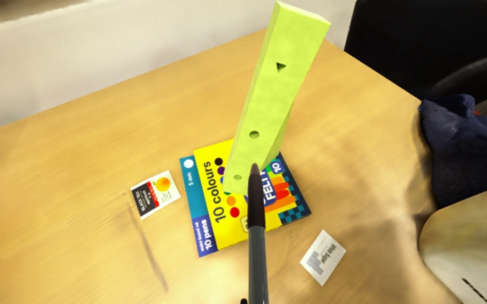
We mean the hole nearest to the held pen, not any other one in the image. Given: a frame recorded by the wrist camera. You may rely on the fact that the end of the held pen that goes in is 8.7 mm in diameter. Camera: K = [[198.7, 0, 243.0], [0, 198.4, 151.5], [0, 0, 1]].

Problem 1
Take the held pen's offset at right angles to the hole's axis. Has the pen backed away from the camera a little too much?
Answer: No
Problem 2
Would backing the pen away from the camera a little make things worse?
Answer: No
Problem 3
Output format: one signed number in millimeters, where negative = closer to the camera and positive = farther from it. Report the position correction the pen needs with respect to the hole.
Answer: 2.9
